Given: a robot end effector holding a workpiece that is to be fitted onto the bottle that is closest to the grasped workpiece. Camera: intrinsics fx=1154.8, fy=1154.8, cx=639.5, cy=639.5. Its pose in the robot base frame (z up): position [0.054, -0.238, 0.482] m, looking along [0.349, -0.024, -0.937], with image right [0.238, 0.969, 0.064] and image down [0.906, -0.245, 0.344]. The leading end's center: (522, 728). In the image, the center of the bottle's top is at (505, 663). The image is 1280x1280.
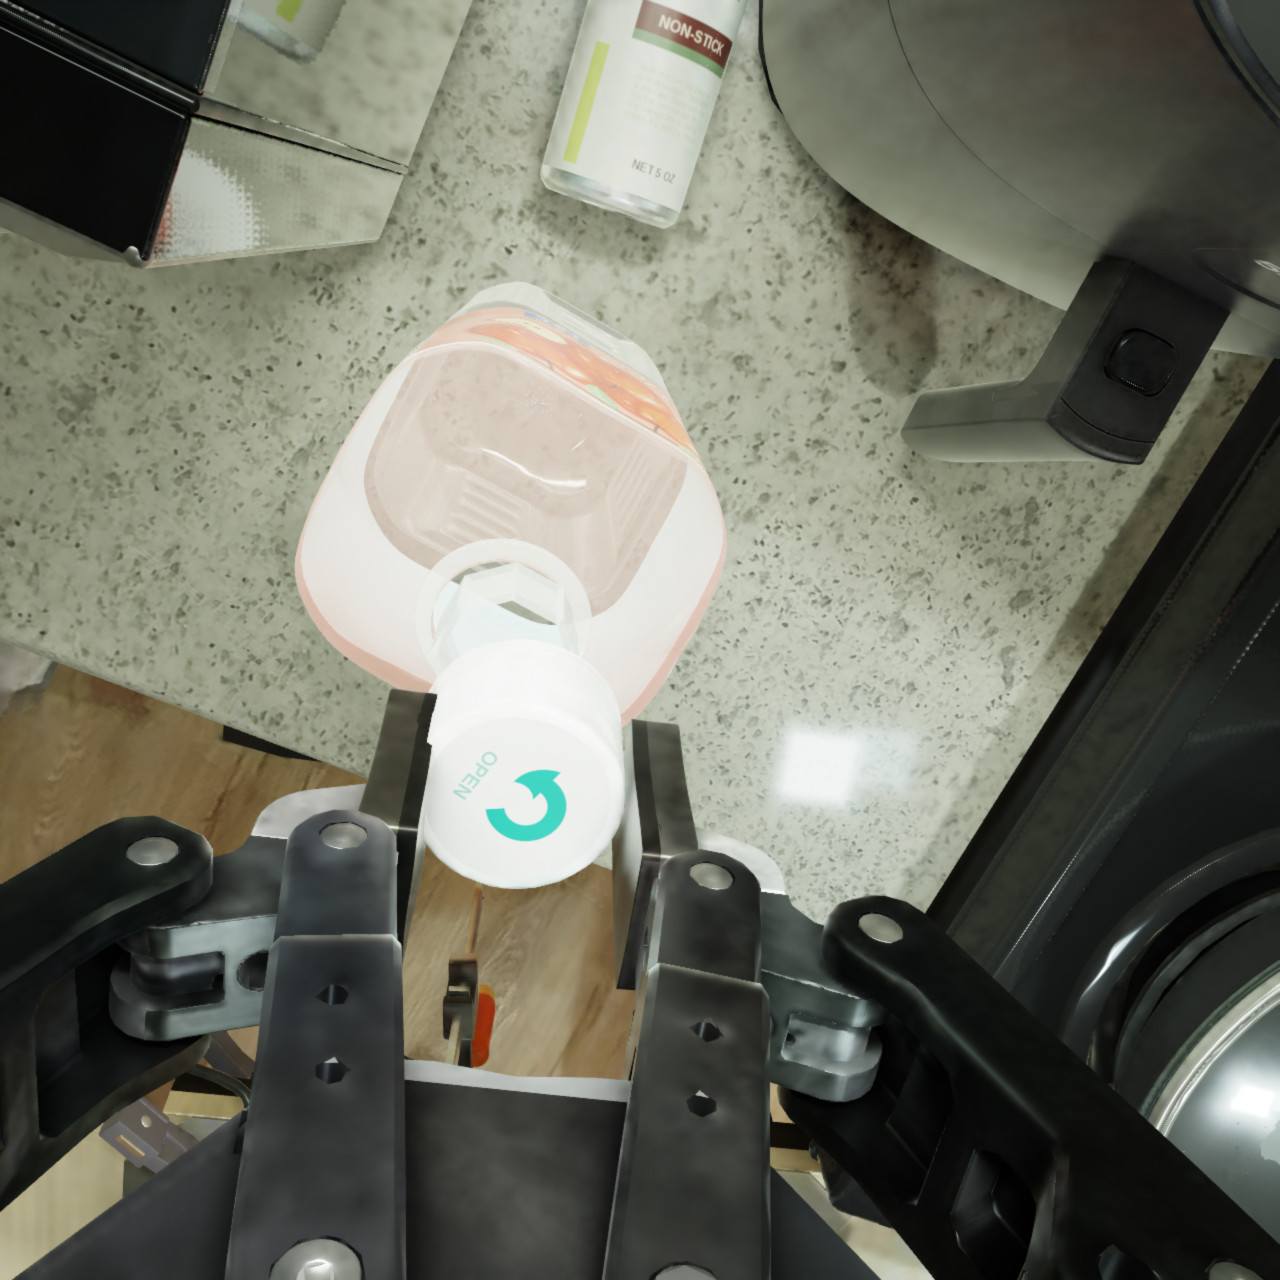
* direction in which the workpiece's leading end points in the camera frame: [-0.06, -0.36, 0.93]
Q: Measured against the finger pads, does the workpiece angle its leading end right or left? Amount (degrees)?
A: 0°
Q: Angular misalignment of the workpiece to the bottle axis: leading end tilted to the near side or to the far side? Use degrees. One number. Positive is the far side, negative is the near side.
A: -1
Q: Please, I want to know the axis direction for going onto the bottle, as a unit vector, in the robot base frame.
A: [0.00, 0.00, -1.00]
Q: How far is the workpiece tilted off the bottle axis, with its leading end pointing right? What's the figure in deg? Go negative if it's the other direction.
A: 0
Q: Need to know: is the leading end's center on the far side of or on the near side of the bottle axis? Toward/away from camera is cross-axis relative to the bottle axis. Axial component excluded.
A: far side
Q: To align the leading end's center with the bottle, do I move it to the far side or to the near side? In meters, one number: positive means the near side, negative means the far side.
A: 0.0037
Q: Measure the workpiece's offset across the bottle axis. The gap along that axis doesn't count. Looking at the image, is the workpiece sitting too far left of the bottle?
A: No
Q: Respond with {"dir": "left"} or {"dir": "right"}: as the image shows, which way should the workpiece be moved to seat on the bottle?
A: {"dir": "left"}
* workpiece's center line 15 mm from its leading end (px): (518, 773)
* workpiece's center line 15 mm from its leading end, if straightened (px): (518, 771)
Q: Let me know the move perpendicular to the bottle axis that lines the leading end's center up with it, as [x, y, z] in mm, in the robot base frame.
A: [-4.8, -2.1, 0.0]
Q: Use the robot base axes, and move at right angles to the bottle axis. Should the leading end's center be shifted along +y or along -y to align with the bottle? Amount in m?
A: -y, 0.0021 m
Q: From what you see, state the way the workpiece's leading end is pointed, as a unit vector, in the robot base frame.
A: [-0.01, 0.01, -1.00]
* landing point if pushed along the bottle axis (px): (525, 686)
